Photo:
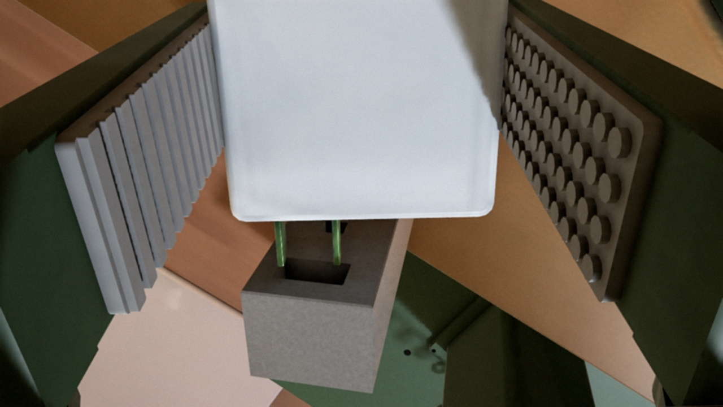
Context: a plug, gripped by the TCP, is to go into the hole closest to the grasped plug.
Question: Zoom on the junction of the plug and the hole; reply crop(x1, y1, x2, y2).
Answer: crop(150, 20, 460, 330)
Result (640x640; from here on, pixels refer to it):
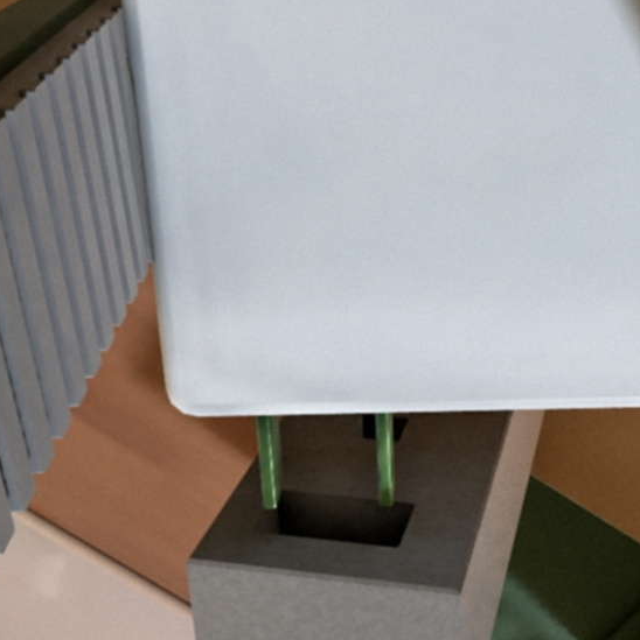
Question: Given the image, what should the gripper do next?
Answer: Swing the plug's back end 5° toward the viewer, pivoting on its leading end. Turn it 12° clockwise, as seen from its back end. Move the plug 2.0 mm away from the viewer. Then slide it straight in.
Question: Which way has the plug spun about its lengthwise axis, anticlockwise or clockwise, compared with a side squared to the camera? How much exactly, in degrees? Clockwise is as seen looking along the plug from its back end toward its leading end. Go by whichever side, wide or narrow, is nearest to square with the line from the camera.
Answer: Clockwise, 6°
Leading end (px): [330, 495]
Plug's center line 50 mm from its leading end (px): [302, 30]
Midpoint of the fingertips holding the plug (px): [432, 73]
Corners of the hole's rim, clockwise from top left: [276, 489], [415, 503], [398, 547], [251, 531]
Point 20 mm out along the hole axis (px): [327, 361]
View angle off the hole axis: 57°
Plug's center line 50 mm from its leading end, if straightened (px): [305, 36]
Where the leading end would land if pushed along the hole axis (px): [332, 527]
